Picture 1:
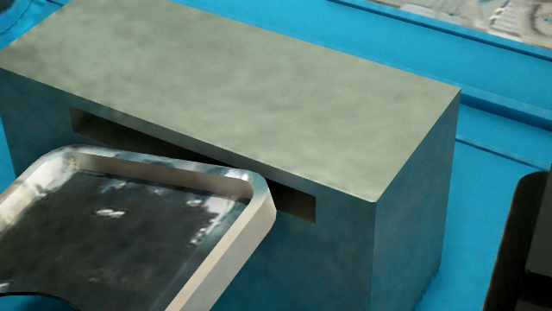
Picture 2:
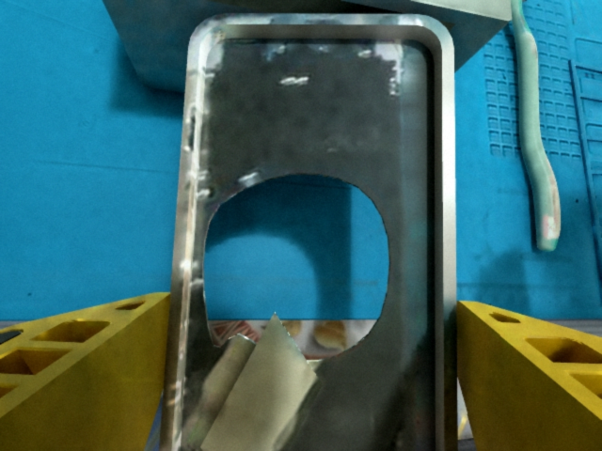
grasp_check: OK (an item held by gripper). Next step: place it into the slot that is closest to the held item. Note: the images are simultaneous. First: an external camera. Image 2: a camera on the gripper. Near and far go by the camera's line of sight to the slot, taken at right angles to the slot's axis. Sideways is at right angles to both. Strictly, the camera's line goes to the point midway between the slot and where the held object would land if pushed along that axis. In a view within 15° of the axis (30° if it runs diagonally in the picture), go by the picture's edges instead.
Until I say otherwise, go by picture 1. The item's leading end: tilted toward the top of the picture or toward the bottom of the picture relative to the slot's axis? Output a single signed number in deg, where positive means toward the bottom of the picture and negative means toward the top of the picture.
-3.1

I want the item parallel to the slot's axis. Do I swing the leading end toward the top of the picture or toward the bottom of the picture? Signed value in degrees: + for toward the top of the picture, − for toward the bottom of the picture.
-3.1

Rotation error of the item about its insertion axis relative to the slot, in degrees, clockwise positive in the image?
-13.5

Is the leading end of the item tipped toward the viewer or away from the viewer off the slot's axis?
toward

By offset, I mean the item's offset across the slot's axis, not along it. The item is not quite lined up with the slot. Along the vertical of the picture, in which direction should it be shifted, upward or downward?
Downward

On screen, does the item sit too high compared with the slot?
Yes

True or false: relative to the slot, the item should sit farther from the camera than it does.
False

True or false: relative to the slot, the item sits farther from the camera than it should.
True
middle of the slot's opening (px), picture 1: [185, 161]
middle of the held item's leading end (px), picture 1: [166, 167]
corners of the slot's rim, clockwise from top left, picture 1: [68, 104], [315, 196], [315, 224], [73, 131]
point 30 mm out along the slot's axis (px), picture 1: [118, 227]
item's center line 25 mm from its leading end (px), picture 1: [111, 228]
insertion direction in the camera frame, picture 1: [0.51, -0.56, 0.66]
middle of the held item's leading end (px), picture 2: [319, 23]
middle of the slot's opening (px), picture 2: [331, 11]
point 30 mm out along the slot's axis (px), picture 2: [329, 99]
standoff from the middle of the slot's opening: 0.42 cm
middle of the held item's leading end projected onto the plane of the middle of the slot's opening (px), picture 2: [320, 11]
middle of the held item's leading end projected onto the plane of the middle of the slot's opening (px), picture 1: [175, 159]
